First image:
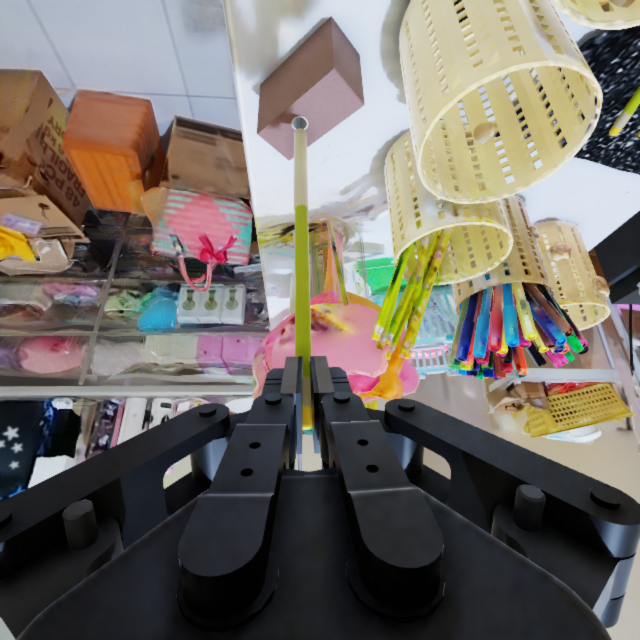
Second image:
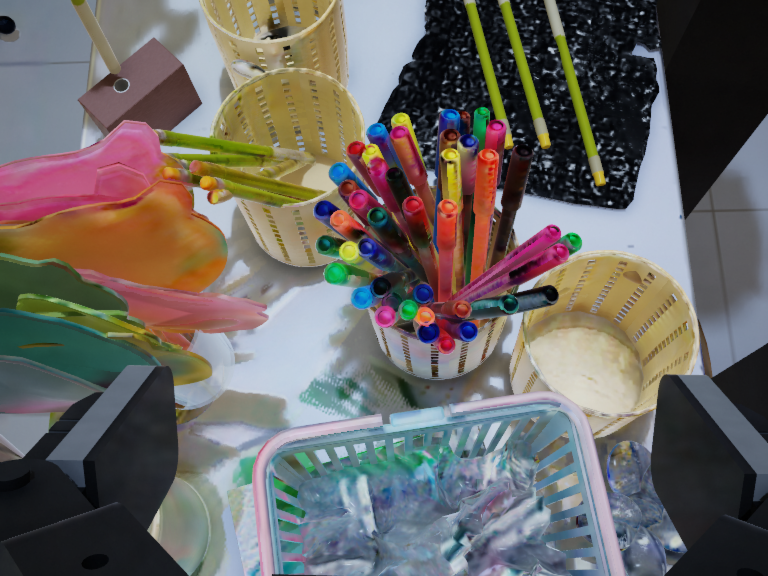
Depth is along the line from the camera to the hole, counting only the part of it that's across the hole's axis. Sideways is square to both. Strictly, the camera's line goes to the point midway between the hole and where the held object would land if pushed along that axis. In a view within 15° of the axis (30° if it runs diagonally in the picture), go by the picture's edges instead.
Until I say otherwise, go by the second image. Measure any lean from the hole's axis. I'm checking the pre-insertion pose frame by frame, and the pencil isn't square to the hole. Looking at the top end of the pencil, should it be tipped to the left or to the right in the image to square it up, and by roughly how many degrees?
To the left, about 3°
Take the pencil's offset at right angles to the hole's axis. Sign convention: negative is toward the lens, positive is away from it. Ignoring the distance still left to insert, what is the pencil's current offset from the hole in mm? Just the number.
2.7
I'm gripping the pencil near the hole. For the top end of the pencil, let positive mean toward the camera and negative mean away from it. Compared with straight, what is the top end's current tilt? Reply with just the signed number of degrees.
-3
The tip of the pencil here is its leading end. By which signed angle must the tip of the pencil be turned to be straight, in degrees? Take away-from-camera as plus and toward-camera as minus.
+3°
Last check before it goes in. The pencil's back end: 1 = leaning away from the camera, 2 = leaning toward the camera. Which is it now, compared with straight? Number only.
1
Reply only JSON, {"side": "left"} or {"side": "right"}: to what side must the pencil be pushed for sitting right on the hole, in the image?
{"side": "left"}
